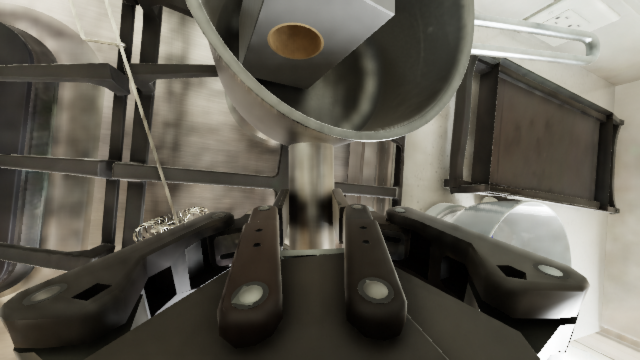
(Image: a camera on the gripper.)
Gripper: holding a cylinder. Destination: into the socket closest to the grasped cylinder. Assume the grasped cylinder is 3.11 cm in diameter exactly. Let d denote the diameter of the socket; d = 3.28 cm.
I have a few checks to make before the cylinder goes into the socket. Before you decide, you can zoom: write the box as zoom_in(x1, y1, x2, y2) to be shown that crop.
zoom_in(130, 0, 470, 340)
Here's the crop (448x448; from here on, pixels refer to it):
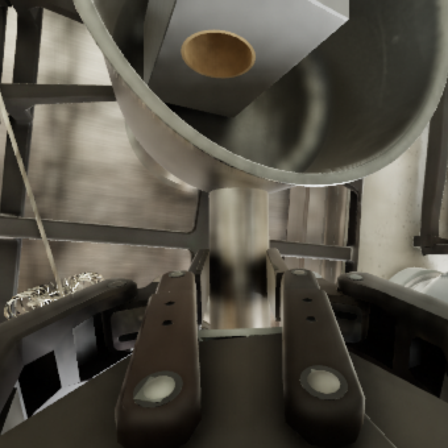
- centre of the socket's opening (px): (218, 57)
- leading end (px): (238, 193)
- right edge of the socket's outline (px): (252, 59)
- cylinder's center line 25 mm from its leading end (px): (239, 241)
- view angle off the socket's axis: 57 degrees
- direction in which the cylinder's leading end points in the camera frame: [-0.01, -1.00, 0.04]
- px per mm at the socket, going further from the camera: 1.3
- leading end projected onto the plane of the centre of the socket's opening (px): (239, 69)
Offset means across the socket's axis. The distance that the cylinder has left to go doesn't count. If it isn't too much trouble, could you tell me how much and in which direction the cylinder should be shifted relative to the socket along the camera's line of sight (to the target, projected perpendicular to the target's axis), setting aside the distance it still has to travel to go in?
9.1 mm toward the camera
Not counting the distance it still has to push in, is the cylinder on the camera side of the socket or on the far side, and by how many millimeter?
On the far side, 9.1 mm.
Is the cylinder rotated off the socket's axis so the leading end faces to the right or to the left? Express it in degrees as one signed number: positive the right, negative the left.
-1
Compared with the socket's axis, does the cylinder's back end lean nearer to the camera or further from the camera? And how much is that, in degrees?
3 degrees nearer
